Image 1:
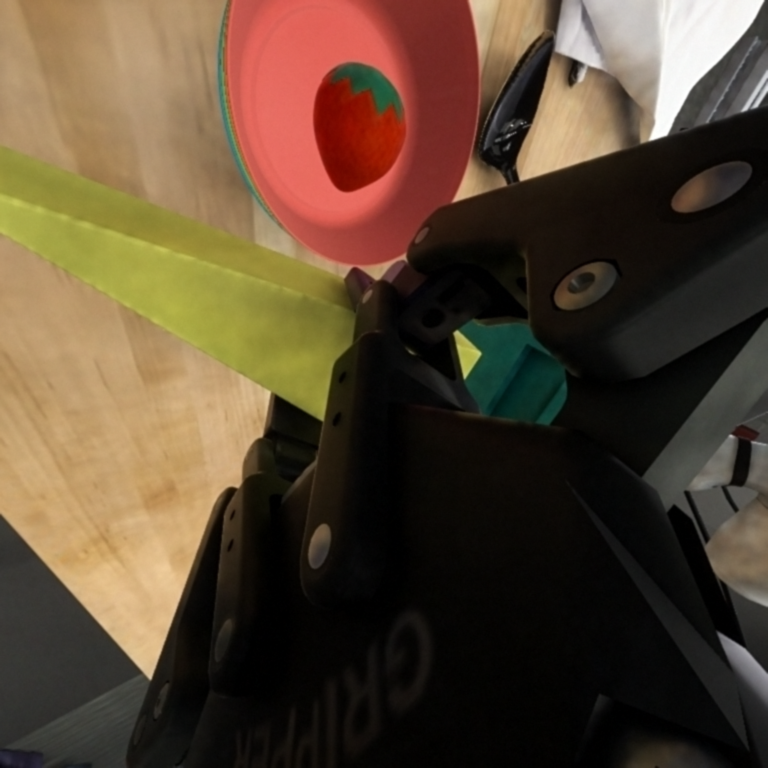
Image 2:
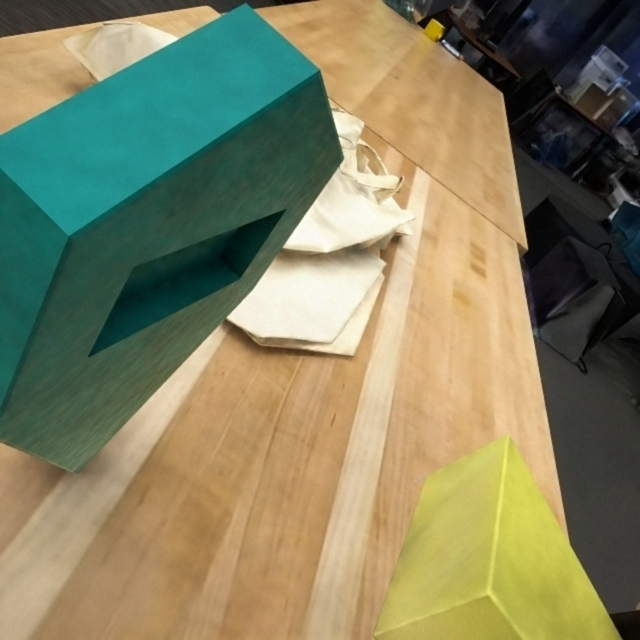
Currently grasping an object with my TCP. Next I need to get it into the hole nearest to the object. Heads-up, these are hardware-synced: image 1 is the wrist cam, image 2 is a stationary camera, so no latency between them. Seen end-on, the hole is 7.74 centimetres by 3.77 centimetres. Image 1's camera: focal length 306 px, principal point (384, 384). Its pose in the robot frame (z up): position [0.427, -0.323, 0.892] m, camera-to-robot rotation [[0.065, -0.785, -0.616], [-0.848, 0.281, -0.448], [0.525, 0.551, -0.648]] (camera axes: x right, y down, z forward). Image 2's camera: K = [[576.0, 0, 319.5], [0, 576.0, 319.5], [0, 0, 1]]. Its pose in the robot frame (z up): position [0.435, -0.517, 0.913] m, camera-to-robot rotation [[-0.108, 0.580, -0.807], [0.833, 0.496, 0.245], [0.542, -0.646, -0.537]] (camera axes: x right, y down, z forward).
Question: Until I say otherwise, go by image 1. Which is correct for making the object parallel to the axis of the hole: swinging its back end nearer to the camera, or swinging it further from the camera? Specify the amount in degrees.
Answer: 10 deg nearer

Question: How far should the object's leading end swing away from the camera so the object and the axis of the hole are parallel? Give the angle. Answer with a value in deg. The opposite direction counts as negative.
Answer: 10

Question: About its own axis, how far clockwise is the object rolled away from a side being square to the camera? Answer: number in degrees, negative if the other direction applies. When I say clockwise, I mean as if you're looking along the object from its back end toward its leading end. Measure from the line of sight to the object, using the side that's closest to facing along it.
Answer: 34

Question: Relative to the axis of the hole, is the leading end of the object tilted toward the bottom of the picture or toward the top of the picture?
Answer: down

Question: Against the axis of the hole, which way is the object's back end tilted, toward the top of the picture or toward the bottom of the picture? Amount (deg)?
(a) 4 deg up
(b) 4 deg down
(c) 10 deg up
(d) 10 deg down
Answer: a

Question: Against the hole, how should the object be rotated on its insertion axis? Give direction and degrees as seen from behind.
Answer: Anticlockwise 7°

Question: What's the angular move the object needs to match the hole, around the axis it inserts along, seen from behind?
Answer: 7 degrees counterclockwise
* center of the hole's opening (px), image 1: (519, 400)
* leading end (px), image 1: (423, 394)
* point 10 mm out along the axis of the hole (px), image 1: (513, 399)
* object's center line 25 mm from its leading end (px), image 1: (382, 388)
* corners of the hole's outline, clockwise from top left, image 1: (526, 343), (573, 368), (511, 455), (475, 425)
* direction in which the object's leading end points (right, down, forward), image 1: [0.85, 0.14, 0.51]
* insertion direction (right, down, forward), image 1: [0.75, 0.06, 0.66]
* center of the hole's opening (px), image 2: (198, 274)
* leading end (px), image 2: (449, 519)
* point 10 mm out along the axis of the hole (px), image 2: (220, 295)
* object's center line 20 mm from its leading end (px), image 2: (489, 570)
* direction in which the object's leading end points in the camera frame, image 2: [-0.62, -0.79, -0.03]
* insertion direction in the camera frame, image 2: [-0.72, -0.69, 0.10]
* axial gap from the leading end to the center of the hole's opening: 109 mm
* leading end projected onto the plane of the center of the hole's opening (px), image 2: (198, 275)
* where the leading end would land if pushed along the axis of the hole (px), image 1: (518, 399)

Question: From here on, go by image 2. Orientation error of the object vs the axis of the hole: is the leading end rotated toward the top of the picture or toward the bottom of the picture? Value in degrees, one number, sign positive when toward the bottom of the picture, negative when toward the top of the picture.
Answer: -8

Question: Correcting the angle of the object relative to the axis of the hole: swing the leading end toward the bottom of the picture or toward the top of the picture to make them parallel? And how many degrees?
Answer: 8 deg down
